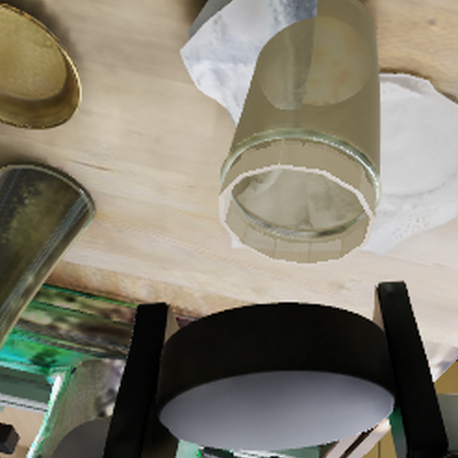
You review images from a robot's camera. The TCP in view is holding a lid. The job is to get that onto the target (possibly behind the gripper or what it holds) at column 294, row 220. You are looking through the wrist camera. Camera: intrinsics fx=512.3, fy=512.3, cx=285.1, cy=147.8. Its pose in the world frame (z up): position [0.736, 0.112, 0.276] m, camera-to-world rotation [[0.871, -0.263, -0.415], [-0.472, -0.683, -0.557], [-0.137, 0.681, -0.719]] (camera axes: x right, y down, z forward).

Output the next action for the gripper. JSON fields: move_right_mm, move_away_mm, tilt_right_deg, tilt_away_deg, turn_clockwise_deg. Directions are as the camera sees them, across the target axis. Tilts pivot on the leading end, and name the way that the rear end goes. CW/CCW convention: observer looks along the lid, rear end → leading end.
{"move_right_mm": -0.5, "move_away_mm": 0.4, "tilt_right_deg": -11, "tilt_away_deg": -1, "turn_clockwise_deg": 0}
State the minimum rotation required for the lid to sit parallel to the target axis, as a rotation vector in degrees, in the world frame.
[-6, -9, 0]
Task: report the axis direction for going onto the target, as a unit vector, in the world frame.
[0.00, 0.00, -1.00]
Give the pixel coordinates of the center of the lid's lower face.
(275,354)
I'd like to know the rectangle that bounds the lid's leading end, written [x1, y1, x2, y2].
[162, 299, 387, 395]
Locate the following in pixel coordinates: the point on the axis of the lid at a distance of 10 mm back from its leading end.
(277,401)
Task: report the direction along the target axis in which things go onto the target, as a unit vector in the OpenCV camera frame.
[0.14, -0.68, 0.72]
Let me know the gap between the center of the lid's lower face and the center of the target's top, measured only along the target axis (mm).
39.3 mm
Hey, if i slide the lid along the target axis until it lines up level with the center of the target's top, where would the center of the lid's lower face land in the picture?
(296,219)
